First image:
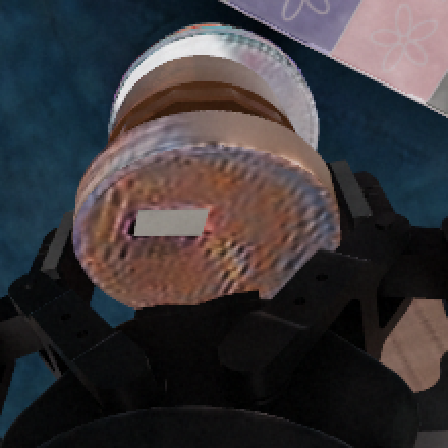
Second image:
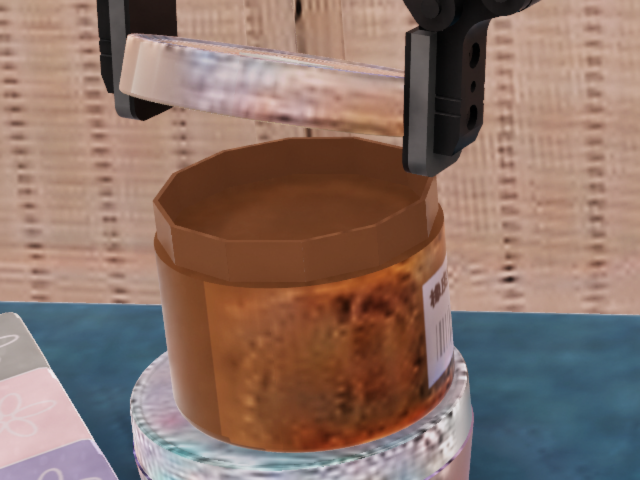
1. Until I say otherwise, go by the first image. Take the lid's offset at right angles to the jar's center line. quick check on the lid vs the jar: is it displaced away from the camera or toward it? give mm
toward the camera, 4.3 mm

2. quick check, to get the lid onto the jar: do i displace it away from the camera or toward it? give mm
away from the camera, 4.3 mm

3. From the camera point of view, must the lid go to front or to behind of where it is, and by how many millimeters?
To behind, 4.3 mm

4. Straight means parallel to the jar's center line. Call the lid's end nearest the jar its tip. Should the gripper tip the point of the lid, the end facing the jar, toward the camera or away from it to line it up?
Away from it

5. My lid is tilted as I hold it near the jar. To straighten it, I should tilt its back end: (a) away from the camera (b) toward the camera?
b

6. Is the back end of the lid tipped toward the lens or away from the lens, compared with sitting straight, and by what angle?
Away from the lens, 21°
